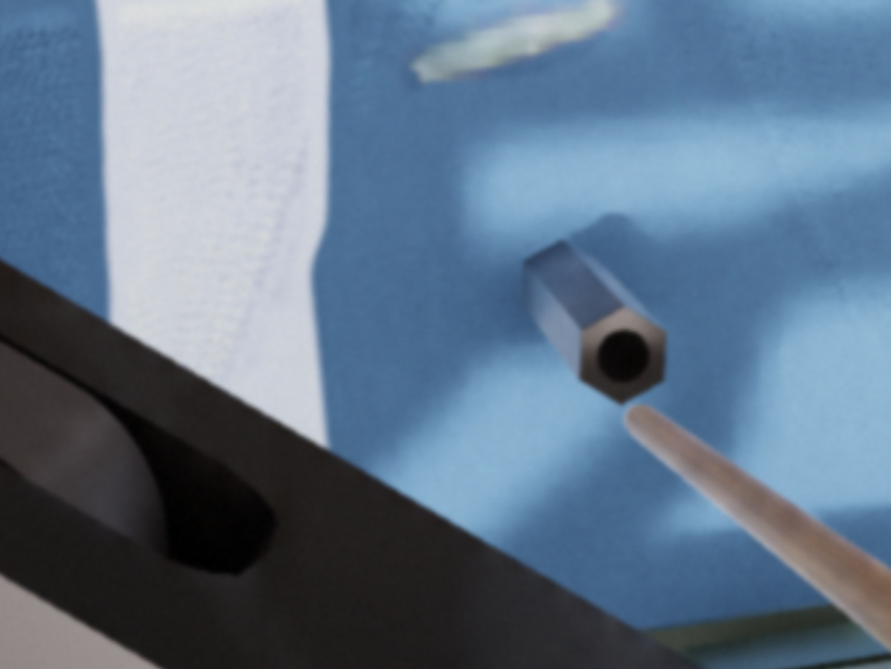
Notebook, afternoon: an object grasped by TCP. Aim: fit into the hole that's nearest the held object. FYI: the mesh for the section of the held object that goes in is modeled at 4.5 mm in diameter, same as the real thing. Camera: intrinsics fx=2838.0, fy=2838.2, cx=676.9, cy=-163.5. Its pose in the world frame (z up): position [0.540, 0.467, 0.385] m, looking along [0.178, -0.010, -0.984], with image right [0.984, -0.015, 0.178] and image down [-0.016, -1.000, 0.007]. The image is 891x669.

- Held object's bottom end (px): x=635, y=416
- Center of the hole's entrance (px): x=623, y=355
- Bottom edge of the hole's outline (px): x=623, y=382
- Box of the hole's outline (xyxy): [597, 329, 649, 382]
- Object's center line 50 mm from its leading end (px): x=772, y=519
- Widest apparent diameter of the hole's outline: 54 px
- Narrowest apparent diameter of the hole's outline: 52 px
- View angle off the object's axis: 19°
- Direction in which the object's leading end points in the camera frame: [-0.28, 0.00, 0.96]
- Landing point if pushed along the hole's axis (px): x=617, y=393

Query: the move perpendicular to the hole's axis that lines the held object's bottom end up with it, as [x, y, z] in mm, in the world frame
[0.7, 4.4, 0.0]

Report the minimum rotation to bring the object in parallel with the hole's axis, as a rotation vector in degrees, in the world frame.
[0, -6, 0]

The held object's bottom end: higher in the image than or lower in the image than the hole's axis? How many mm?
Lower, 4 mm

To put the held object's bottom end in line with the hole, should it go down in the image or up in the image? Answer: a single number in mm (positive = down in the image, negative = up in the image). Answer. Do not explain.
-4

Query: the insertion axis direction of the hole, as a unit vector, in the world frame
[0.00, 0.00, -1.00]

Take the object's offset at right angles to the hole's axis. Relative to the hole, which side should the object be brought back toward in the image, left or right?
Right

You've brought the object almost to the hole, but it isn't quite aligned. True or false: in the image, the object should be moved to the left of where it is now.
False

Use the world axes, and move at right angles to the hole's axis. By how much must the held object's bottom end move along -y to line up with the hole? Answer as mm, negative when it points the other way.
-4
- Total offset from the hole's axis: 4 mm
